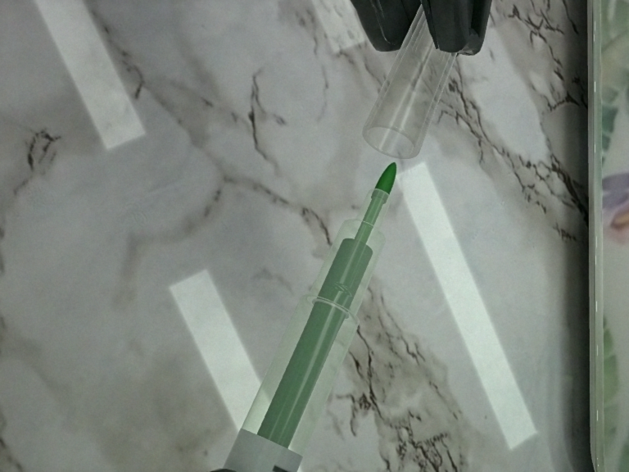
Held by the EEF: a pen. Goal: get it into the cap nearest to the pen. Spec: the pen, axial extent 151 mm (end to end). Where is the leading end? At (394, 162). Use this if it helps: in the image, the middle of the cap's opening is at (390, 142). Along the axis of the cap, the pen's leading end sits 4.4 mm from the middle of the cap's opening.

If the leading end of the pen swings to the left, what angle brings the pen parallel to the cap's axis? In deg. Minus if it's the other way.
1
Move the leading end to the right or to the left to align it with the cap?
left
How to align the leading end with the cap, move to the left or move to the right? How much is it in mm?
left, 2 mm
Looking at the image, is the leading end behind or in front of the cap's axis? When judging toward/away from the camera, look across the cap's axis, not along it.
in front
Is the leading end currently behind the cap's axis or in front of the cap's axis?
in front
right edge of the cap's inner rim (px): (413, 151)
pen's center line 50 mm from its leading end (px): (266, 453)
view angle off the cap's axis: 63°
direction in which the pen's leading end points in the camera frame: [0.40, -0.86, 0.32]
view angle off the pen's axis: 63°
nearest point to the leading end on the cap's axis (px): (381, 163)
